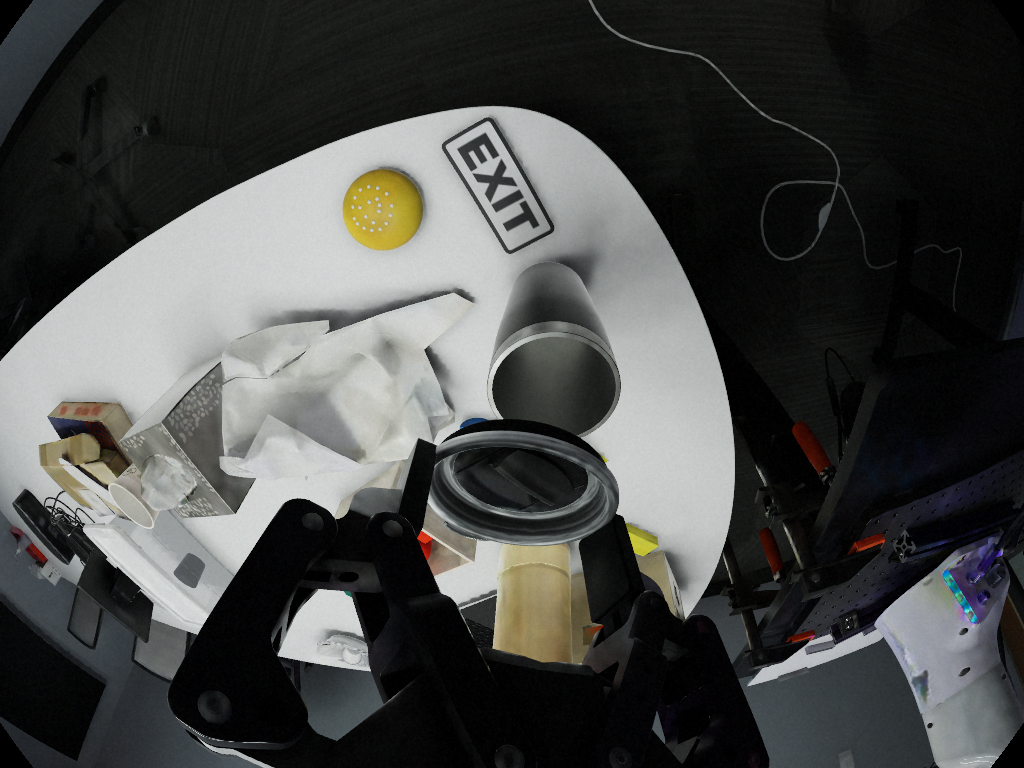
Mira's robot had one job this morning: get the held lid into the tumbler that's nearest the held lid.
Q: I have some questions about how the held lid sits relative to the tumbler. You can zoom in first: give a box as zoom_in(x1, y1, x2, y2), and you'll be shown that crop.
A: zoom_in(290, 280, 670, 660)
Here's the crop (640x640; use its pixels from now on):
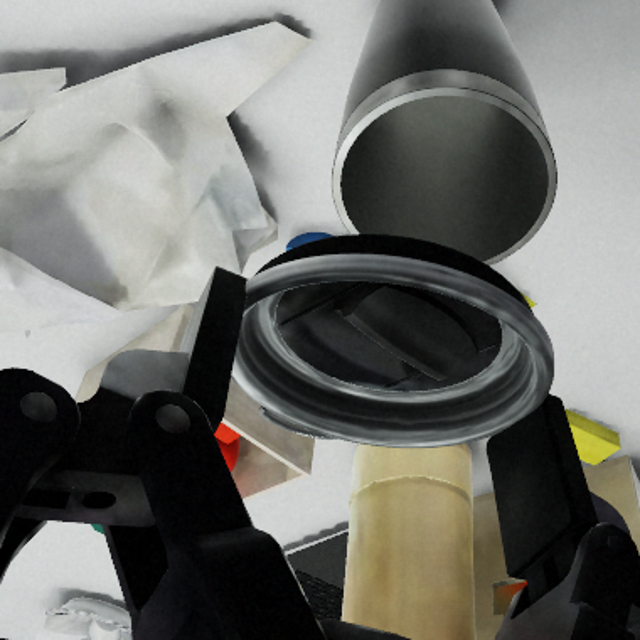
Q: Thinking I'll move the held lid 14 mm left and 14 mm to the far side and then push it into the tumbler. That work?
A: Not yet. That move goes the wrong way. Swing the held lid's tail end 5° right and 10° to the near side, pivoting on its leading end. Shift the held lid 14 mm right and 14 mm to the far side. Then guide it straight in.
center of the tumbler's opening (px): (444, 189)
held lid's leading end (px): (388, 329)
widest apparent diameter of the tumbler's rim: 208 px
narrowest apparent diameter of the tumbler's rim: 172 px
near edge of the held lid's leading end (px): (379, 230)
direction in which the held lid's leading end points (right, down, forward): [0.13, -0.68, 0.72]
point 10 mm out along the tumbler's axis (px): (445, 208)
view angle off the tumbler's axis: 35°
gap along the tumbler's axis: 75 mm
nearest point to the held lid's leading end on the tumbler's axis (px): (453, 372)
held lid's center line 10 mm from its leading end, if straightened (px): (386, 364)
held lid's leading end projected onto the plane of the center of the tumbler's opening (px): (397, 149)
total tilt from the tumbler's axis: 11°
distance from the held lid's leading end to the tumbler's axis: 20 mm
